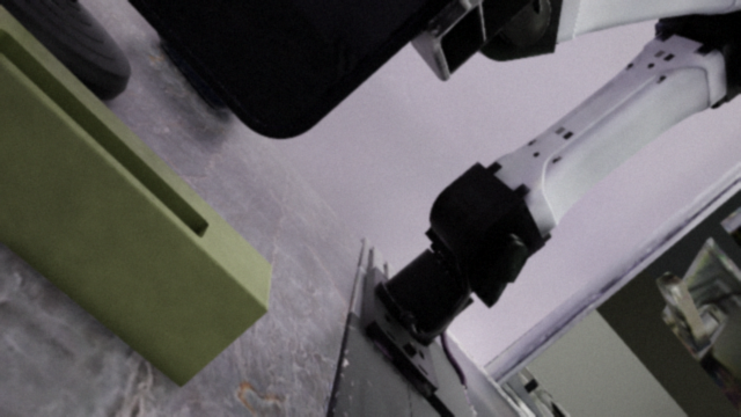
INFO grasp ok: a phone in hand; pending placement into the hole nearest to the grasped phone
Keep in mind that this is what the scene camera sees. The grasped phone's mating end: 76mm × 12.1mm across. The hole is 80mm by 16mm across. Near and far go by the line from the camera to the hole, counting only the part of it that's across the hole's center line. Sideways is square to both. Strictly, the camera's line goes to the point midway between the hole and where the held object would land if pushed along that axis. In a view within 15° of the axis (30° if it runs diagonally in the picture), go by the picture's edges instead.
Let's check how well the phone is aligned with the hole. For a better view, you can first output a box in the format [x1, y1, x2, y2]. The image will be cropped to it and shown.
[0, 0, 350, 350]
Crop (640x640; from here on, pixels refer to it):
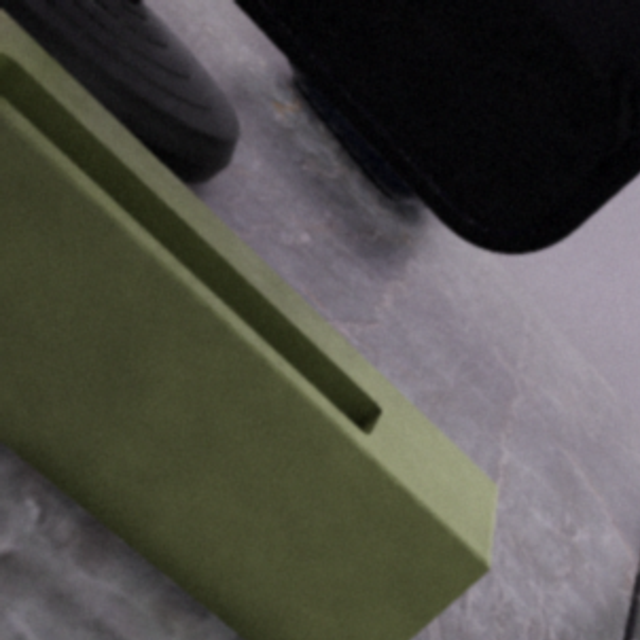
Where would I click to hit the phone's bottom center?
(345, 109)
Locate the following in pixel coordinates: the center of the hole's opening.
(192, 249)
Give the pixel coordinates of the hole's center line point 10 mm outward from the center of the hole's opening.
(236, 207)
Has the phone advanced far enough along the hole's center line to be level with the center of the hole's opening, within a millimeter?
no
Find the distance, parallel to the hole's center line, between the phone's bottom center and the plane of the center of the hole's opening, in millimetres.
33 mm
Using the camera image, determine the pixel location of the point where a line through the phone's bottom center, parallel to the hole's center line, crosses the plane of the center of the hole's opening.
(198, 247)
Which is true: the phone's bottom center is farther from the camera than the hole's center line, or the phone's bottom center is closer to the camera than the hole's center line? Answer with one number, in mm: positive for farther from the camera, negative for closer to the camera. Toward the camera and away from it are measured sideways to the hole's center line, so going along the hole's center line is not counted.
3
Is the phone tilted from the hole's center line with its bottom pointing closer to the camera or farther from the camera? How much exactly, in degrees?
7.4 degrees farther
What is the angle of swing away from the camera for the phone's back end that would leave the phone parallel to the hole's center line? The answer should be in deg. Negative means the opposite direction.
7.4
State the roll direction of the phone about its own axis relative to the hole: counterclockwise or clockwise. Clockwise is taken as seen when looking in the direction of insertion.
clockwise
